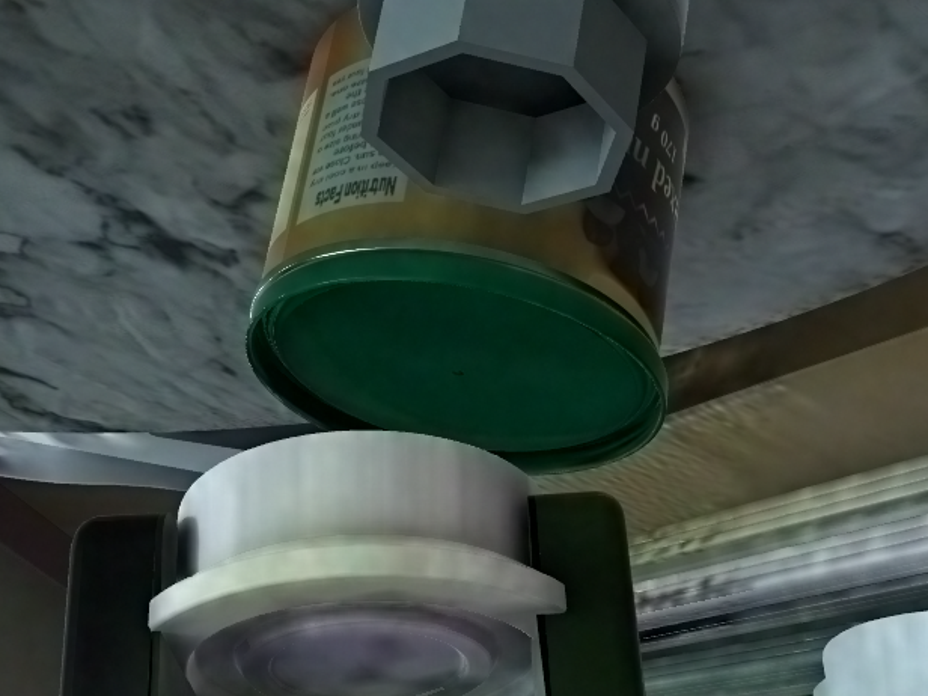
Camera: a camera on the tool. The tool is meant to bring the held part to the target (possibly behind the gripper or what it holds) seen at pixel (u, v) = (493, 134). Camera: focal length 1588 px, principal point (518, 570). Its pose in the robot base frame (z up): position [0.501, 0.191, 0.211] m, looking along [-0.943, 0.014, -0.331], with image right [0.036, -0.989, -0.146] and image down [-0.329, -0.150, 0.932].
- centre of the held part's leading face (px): (365, 520)
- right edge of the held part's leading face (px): (547, 524)
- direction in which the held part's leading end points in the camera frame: [-0.06, -0.90, 0.44]
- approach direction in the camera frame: [0.15, -0.93, 0.33]
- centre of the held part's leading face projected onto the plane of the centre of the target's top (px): (438, 139)

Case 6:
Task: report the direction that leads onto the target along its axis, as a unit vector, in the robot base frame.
[0.00, 0.00, -1.00]

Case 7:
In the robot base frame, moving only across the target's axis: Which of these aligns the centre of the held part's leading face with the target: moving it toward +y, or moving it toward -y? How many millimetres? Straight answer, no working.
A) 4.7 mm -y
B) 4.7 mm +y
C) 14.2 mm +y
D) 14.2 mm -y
A

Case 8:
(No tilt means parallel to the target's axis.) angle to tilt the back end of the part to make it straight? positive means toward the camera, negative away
-8°

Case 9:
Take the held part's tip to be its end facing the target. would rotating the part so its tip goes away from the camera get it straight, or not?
no

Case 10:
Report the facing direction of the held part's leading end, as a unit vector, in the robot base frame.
[-0.12, 0.20, -0.97]

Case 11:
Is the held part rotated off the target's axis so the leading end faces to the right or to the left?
left

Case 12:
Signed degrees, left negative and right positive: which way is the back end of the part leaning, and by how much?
+11°

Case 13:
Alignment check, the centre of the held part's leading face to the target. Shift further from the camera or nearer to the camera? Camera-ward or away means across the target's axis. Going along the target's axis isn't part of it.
nearer

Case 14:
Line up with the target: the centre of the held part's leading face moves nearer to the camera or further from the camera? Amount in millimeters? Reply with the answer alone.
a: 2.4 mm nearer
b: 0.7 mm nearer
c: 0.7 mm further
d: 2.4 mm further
a
